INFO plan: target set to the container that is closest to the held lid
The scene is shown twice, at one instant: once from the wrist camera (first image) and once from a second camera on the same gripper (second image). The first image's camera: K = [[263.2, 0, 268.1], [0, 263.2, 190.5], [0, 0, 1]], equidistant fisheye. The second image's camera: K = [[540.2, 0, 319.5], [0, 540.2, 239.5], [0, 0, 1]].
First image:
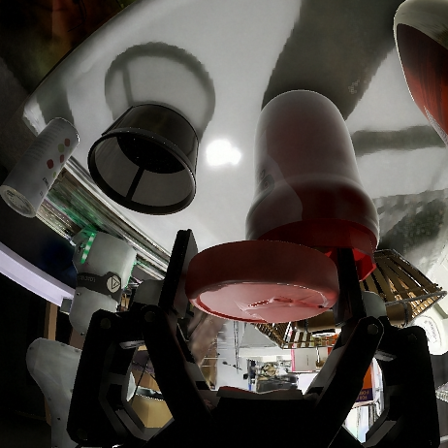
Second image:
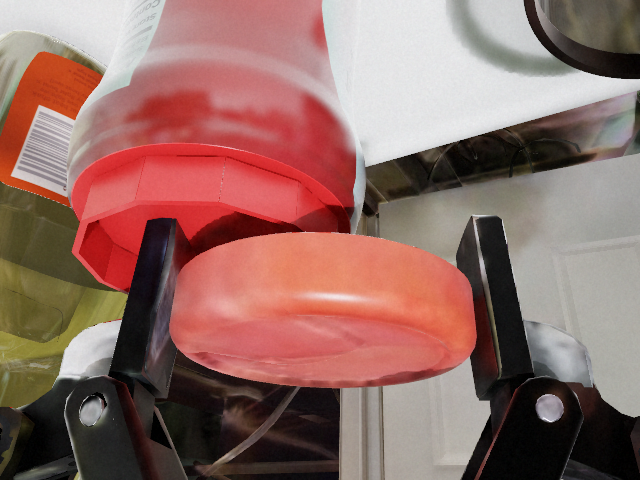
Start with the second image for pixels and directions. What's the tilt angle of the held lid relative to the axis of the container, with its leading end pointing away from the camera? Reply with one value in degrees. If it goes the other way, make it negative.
-1
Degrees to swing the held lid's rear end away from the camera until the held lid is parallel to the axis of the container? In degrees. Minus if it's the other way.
-1
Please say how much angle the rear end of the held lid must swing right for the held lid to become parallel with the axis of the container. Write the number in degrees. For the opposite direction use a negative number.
0
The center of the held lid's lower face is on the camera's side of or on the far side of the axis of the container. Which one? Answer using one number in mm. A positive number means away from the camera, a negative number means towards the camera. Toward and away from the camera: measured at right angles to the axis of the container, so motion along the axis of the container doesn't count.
0.7
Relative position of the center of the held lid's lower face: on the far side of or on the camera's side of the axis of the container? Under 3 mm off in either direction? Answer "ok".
ok
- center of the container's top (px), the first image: (316, 275)
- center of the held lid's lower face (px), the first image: (262, 277)
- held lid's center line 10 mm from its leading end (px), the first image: (261, 298)
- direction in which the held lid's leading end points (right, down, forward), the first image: [0.01, -0.74, 0.67]
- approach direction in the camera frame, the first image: [0.01, -0.75, 0.66]
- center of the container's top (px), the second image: (209, 271)
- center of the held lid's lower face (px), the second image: (323, 298)
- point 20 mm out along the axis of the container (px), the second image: (196, 358)
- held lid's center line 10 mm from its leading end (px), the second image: (322, 341)
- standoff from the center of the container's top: 4.0 mm
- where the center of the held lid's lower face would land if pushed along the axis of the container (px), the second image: (324, 282)
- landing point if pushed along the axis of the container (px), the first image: (262, 269)
